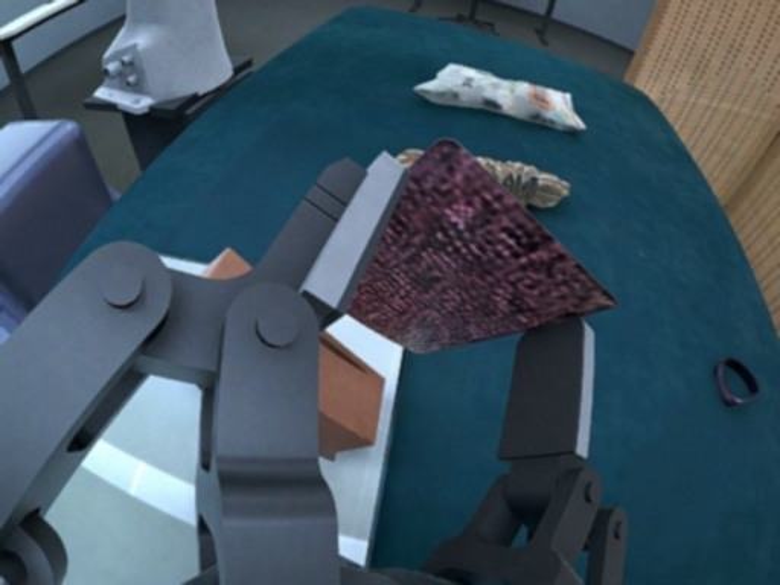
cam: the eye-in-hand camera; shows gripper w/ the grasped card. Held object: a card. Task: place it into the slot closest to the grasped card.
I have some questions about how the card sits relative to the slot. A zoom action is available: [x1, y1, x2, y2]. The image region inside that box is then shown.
[210, 20, 680, 490]
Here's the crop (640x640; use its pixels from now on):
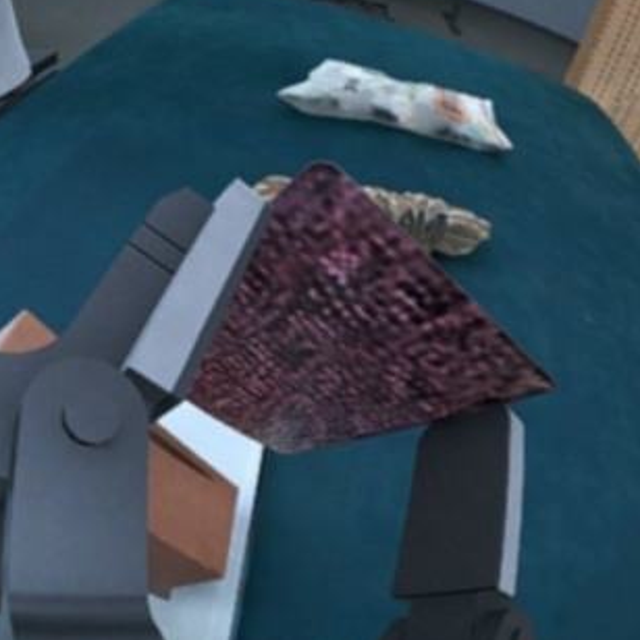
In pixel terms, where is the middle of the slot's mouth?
(150, 433)
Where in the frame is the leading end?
(204, 408)
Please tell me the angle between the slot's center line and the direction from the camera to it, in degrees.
48
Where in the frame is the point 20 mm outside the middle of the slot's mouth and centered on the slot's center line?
(199, 410)
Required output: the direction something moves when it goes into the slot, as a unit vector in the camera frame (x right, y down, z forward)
[-0.77, 0.39, 0.50]
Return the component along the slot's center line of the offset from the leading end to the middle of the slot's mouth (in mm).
20.7
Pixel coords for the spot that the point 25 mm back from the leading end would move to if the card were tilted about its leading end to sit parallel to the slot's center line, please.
(277, 373)
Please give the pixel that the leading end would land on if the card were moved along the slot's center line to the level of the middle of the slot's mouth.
(153, 432)
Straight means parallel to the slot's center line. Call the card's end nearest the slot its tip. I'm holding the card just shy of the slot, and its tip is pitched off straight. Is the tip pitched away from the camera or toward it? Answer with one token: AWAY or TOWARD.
AWAY
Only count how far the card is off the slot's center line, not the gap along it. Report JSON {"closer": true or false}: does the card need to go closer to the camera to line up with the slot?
{"closer": true}
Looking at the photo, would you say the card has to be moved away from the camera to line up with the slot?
No
